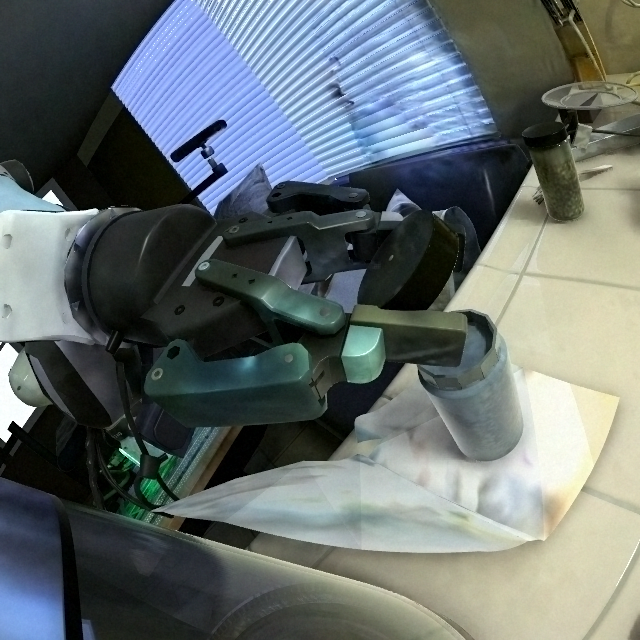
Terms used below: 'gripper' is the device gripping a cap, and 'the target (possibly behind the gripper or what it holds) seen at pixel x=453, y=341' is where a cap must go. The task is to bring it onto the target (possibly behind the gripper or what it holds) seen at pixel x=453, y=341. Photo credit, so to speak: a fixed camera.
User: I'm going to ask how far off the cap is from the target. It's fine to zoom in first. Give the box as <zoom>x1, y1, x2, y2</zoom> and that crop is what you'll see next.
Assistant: <zoom>290, 160, 540, 410</zoom>
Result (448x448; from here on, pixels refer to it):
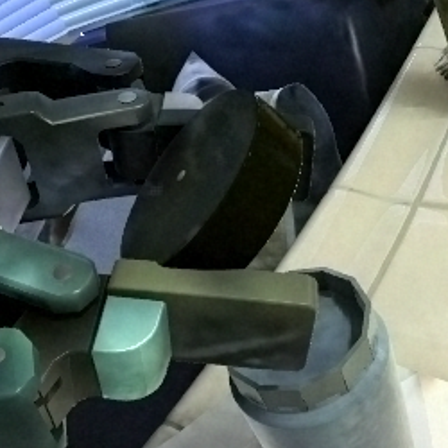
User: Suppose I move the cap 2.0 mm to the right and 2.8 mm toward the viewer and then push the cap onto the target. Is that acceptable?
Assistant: Not yet. Tilt the cap's rear end 26° to the right and 5° toward the viewer, pivoting on its bottom. Then make that move, and slide it straight on.
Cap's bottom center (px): (228, 208)
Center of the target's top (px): (293, 324)
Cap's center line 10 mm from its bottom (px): (190, 182)
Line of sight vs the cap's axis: 66°
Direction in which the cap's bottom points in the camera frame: [0.85, 0.48, 0.24]
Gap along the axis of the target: 35.0 mm
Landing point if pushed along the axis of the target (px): (282, 320)
